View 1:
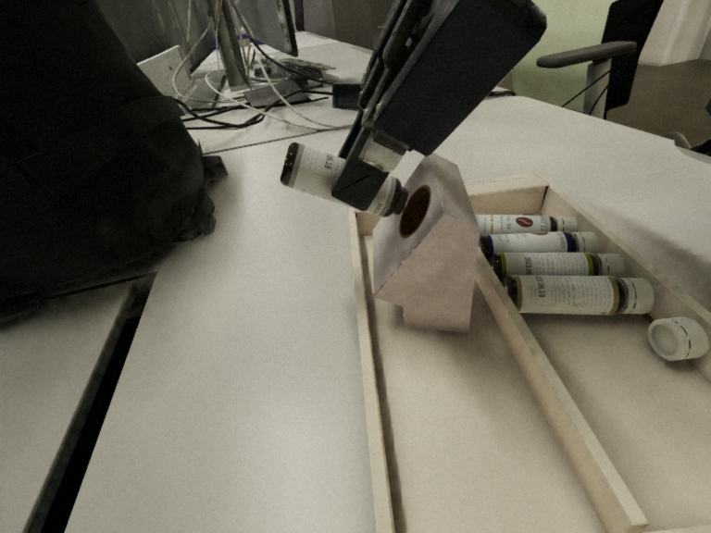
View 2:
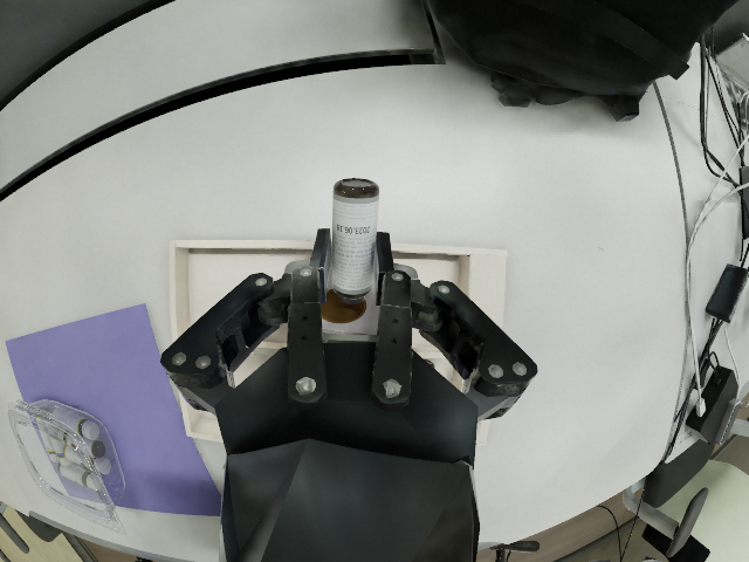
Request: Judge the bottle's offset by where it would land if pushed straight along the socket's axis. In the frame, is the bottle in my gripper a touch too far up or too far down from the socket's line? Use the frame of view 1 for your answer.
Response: up
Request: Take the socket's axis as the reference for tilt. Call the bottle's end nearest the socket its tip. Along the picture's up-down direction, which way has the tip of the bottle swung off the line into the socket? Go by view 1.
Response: Upward
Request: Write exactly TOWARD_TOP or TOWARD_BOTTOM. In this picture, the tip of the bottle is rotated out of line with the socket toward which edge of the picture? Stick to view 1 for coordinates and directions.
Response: TOWARD_TOP
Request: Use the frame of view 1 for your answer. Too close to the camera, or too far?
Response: Too far.
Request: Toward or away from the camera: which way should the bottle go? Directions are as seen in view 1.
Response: Toward the camera
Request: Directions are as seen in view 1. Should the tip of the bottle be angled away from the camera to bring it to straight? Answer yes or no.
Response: yes
